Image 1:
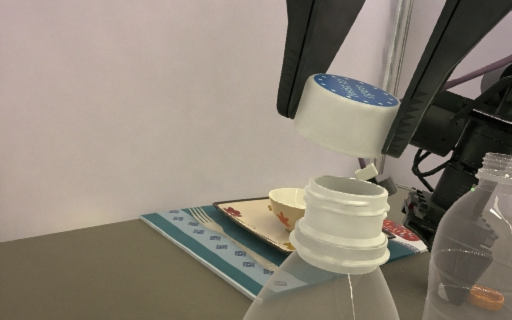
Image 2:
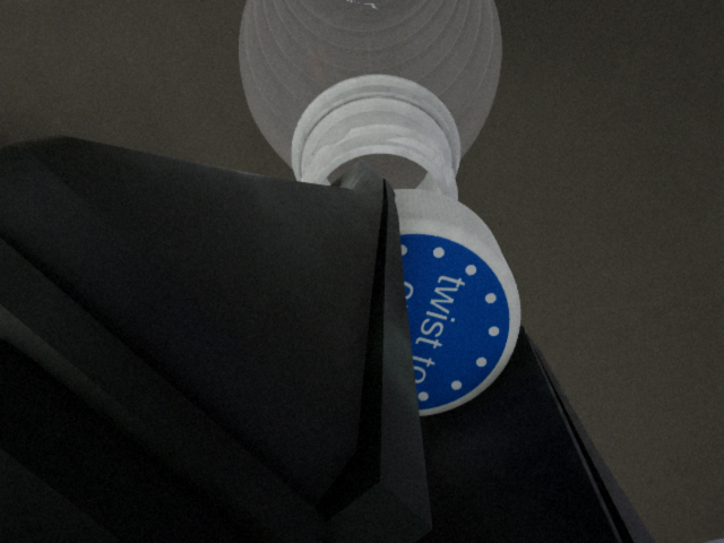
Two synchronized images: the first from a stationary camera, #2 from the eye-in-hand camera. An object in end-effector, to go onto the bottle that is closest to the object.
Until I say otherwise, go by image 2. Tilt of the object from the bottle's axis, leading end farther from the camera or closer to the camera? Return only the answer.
farther
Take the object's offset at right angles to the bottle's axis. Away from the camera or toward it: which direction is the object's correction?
Toward the camera.
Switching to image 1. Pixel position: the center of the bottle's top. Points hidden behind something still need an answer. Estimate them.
(348, 184)
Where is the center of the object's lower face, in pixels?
(339, 135)
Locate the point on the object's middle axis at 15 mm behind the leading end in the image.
(355, 90)
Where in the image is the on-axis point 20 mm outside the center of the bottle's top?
(358, 122)
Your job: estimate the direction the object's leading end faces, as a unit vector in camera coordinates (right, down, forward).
[-0.23, 0.87, 0.43]
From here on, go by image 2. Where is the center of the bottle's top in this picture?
(379, 212)
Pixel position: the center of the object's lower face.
(406, 283)
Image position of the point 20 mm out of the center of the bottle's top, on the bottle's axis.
(384, 284)
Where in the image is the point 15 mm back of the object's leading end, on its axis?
(412, 324)
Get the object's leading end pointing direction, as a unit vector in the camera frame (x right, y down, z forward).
[0.00, -0.35, 0.94]
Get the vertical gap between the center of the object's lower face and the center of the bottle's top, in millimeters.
15.1 mm
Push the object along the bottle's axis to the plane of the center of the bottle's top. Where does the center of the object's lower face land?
(400, 230)
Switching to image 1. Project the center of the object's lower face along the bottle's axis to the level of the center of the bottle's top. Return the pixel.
(332, 181)
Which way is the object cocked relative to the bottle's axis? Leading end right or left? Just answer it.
left
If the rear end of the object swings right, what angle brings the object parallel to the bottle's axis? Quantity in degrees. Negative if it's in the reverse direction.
-10
